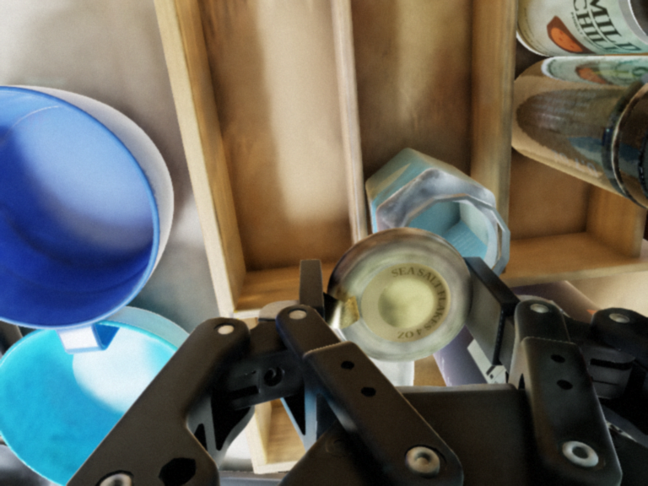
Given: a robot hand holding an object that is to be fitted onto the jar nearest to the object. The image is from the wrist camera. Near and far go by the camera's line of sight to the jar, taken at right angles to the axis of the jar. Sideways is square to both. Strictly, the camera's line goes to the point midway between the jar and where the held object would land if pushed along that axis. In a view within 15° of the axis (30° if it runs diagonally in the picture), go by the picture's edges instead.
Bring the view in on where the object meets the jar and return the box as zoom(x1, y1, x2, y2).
zoom(210, 116, 580, 486)
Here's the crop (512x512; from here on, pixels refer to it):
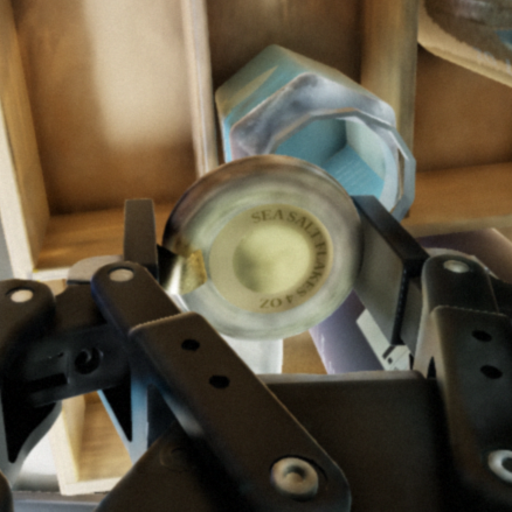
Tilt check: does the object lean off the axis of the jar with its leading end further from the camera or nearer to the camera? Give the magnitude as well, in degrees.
1° nearer
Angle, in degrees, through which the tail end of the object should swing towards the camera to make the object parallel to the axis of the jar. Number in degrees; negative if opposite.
1
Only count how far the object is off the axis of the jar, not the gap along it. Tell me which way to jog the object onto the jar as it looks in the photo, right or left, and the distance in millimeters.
Right, 24.1 millimeters
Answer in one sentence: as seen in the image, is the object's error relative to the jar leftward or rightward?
Its error is leftward.
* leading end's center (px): [260, 247]
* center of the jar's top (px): [335, 189]
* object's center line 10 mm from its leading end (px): [269, 267]
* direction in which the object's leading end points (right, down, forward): [-0.05, -0.37, 0.93]
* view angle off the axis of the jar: 28°
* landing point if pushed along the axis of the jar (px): [250, 222]
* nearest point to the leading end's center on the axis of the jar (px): [353, 212]
